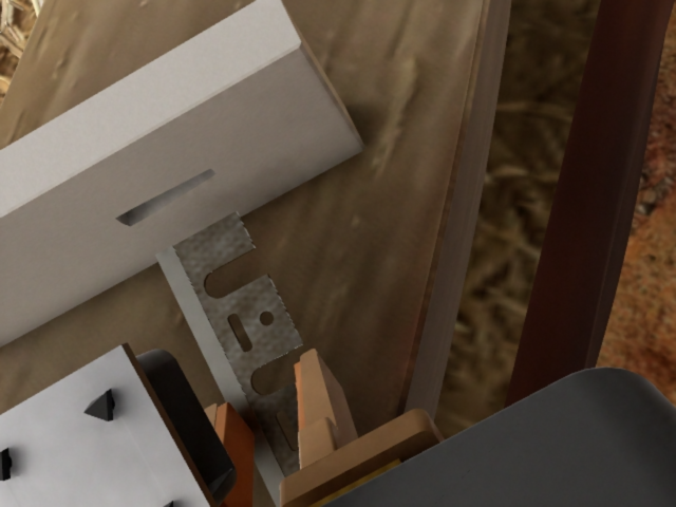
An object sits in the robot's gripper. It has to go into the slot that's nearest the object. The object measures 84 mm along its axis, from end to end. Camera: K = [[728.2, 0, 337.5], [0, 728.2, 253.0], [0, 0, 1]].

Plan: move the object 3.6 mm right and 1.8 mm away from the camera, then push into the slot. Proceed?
No. That move goes the wrong way. Swing the object's back end 5° left and 13° toward the camera, pivoting on its leading end. Shift the object 3.6 mm left and 1.8 mm away from the camera. Then guide it straight in.

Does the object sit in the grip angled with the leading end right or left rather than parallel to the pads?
Right
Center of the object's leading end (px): [196, 233]
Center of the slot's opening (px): [167, 197]
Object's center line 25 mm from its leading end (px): [238, 319]
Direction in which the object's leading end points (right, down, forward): [-0.46, -0.88, 0.13]
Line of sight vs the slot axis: 60°
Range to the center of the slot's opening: 20.2 cm
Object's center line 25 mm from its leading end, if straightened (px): [228, 317]
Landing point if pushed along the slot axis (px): [179, 190]
